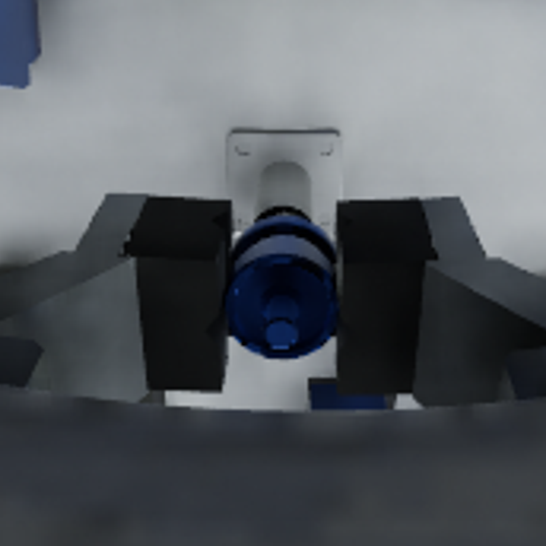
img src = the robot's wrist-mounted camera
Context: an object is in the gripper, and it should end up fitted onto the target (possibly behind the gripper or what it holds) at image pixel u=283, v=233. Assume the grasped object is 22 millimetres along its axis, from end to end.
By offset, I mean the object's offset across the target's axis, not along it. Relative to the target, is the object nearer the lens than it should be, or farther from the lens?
Farther
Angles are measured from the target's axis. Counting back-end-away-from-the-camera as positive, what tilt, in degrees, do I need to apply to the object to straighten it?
13.1 degrees
